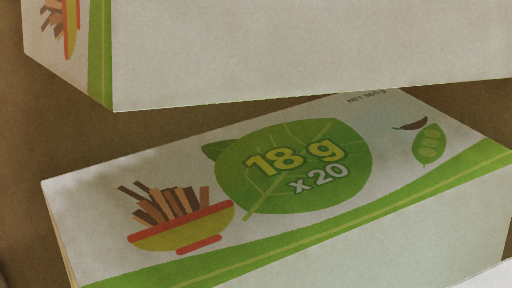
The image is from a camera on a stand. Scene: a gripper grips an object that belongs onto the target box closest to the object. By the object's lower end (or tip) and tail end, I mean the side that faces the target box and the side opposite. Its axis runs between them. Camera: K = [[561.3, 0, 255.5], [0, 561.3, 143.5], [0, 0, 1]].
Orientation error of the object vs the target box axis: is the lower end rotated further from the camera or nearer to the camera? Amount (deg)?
Nearer, 14°

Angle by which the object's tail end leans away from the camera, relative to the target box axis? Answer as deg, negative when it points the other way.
14

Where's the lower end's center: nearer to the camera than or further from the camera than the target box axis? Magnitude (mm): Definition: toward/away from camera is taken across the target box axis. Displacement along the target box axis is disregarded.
Further, 5.7 mm

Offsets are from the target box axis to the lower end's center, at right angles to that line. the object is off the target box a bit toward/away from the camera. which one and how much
away, 5.7 mm

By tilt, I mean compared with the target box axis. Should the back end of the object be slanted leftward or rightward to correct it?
It should be slanted leftward.

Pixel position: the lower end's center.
(296, 67)

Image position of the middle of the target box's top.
(282, 167)

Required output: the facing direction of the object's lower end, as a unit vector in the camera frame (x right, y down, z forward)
[-0.06, 0.95, 0.29]

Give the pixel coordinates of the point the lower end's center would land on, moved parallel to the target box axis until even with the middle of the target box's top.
(297, 157)

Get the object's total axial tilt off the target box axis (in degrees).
15°
